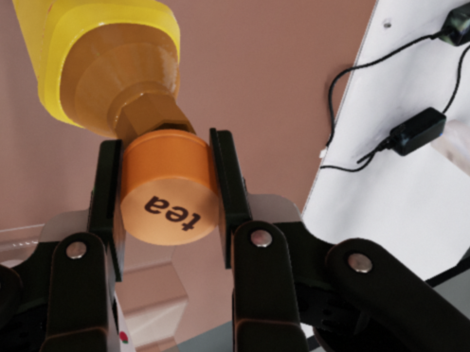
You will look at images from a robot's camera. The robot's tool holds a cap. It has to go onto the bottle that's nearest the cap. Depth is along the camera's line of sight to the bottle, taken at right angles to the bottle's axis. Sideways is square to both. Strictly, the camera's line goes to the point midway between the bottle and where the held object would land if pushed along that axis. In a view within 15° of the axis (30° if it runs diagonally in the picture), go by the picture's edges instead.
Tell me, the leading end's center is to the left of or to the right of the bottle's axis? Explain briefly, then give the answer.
Leading end at [167, 163], bottle at [164, 148]
Gap along the axis ≈ 6.4 mm
Pushed straight on, it lands at [160, 151]
Its miss has a component of 5.2 px to the left
Scale that way ≈ 2.91 px/mm
Offset = 5.2 / 2.91 = 1.8 mm
Answer: left
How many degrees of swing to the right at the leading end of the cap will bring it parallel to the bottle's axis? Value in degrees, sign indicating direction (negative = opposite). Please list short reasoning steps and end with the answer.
Leading end at [167, 163]
20 mm back along its center line: [170, 212]
If it were straight, that would be at [195, 207]
The difference has a component of 23.6 px to the left
At about 3.43 px/mm, that's 23.6 / 3.43 = 6.9 mm
Its rear end leans asin(6.9 / 20) = 20° that way, so its leading end points to the right
Answer: -20
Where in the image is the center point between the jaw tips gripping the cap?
[167, 157]
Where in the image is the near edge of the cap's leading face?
[149, 130]
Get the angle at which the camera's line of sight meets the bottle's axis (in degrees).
48°
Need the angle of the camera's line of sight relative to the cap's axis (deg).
45°
